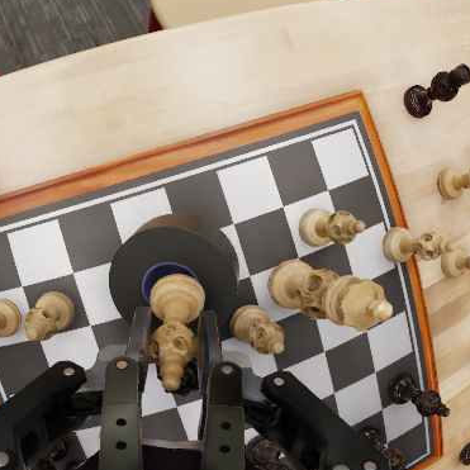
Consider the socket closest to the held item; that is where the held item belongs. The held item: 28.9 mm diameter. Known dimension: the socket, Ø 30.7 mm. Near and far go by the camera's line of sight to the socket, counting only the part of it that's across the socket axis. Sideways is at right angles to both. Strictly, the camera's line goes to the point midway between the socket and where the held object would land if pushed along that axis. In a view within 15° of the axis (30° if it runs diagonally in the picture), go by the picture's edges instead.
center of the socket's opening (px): [170, 289]
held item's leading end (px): [177, 295]
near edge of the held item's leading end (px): [187, 274]
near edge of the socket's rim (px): [181, 266]
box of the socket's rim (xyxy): [144, 264, 198, 313]
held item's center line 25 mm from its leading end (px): [175, 323]
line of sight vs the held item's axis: 34°
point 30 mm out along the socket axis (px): [158, 314]
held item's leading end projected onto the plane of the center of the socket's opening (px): [179, 289]
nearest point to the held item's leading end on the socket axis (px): [168, 294]

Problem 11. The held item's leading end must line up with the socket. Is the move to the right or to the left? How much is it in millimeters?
4.7 mm left

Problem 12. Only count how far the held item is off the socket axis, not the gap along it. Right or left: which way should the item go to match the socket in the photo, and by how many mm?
Left, 4.7 mm

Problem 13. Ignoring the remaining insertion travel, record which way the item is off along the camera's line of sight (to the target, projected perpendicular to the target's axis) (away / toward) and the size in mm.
Toward, 2.0 mm

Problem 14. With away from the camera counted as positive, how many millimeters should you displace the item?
2.0 mm

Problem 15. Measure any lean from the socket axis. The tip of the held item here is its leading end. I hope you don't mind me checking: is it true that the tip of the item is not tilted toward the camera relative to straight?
No

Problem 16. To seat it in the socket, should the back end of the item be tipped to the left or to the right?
left
